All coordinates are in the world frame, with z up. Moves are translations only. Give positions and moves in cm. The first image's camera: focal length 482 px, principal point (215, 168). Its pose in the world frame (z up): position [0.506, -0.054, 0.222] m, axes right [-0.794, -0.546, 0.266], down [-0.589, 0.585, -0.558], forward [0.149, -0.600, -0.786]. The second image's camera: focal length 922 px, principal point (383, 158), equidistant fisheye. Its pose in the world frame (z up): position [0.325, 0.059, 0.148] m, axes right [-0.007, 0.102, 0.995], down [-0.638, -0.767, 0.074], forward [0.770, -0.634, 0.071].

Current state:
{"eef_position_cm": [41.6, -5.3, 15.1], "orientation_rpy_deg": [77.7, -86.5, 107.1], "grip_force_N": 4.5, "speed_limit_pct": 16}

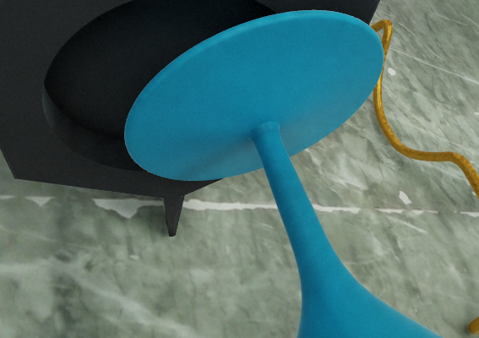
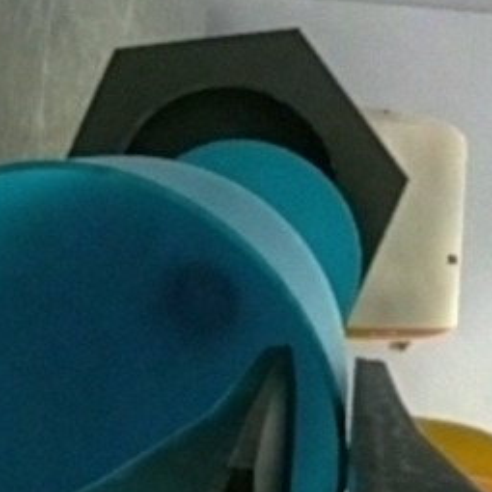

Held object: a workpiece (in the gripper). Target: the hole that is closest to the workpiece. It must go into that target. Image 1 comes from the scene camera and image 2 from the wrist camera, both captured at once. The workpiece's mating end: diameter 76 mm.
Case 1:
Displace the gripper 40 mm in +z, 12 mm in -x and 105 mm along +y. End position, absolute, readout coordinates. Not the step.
[40.4, 5.2, 19.1]
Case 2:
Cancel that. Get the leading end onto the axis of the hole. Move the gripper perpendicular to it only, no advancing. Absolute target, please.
[42.8, -3.9, 14.2]
